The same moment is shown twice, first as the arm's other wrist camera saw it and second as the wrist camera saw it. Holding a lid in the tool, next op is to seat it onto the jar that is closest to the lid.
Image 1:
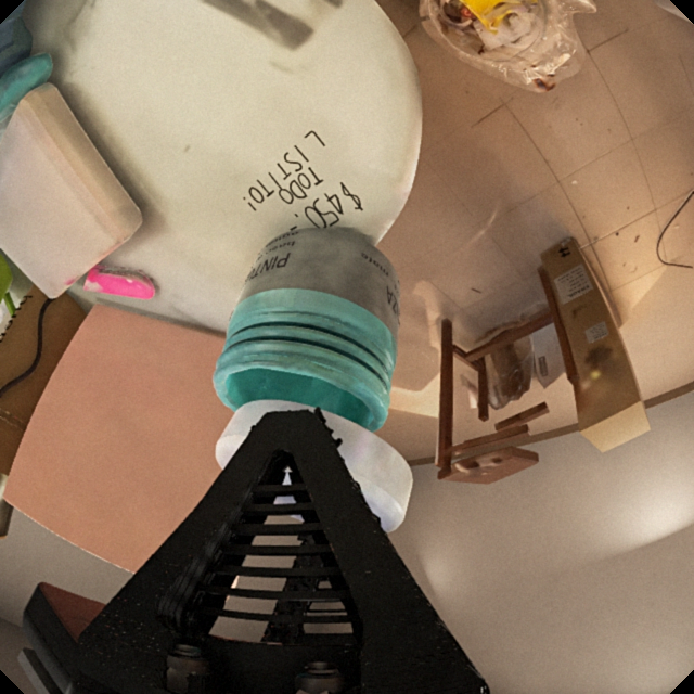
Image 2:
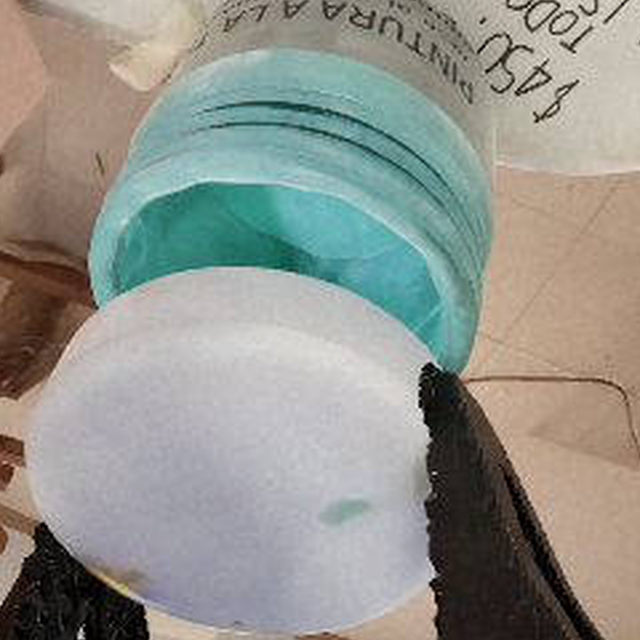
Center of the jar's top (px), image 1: (296, 411)
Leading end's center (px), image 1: (318, 460)
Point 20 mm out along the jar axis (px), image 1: (286, 462)
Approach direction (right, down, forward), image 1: [0.13, -0.82, 0.56]
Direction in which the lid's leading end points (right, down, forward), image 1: [0.30, -0.66, 0.69]
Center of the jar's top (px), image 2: (273, 325)
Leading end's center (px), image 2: (252, 445)
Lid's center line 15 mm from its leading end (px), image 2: (237, 512)
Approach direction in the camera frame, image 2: [0.32, -0.69, 0.64]
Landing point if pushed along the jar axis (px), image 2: (276, 368)
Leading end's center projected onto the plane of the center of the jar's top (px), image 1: (326, 419)
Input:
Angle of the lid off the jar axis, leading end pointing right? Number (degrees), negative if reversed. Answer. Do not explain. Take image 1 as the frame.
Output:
12
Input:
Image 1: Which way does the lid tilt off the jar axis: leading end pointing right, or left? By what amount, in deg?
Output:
Right, 12°
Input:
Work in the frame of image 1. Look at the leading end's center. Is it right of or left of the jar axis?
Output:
Right
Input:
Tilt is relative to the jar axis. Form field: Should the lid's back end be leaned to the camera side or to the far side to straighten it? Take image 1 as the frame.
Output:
The back end should be leaned 10° to the far side.
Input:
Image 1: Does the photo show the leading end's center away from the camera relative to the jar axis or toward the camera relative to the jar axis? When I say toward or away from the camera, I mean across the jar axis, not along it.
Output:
Away
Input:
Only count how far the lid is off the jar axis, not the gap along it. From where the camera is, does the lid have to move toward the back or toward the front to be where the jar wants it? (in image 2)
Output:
front
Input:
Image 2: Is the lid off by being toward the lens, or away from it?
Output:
Away from the lens, 11.3 mm.
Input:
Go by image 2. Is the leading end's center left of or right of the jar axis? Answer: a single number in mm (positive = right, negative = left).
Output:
2.8
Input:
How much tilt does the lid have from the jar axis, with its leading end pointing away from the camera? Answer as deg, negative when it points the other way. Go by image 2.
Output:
15
